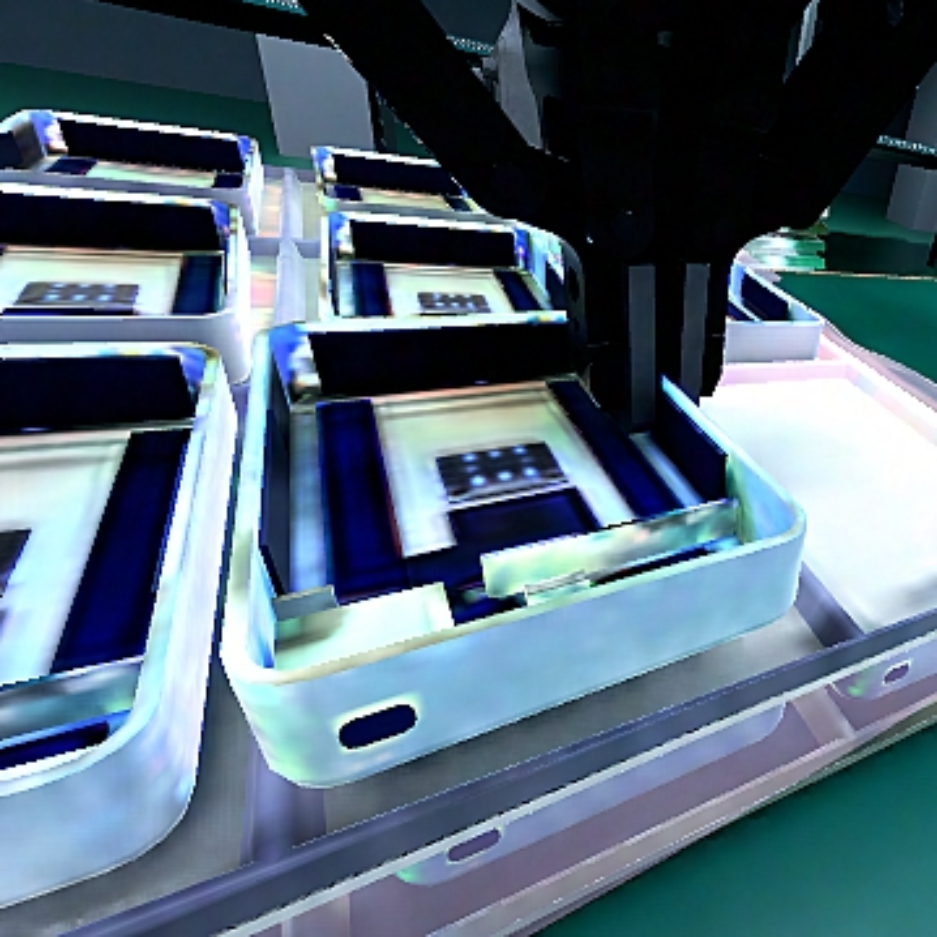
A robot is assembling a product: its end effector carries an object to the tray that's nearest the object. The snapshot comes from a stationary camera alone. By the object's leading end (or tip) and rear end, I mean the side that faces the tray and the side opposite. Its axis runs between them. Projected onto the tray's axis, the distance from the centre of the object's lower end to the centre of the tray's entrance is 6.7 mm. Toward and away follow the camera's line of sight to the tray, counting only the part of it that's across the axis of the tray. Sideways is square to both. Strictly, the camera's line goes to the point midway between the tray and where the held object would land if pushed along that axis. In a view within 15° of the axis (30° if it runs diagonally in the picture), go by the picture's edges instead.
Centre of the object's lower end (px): (510, 498)
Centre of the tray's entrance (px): (541, 499)
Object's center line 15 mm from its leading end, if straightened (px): (507, 429)
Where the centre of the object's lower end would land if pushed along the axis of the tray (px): (511, 526)
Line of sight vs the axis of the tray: 55°
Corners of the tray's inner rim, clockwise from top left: (289, 388), (633, 372), (855, 638), (285, 850)
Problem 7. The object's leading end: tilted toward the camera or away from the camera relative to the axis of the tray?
Toward
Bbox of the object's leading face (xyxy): [283, 376, 803, 817]
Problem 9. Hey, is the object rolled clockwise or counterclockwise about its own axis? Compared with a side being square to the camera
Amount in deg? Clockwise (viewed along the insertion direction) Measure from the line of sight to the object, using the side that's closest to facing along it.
Counterclockwise, 9°
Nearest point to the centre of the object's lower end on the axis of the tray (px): (540, 472)
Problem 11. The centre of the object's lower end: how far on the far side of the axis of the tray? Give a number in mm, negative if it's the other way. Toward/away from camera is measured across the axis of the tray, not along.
-9
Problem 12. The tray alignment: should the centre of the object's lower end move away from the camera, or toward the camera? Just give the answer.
Away
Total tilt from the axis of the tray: 4°
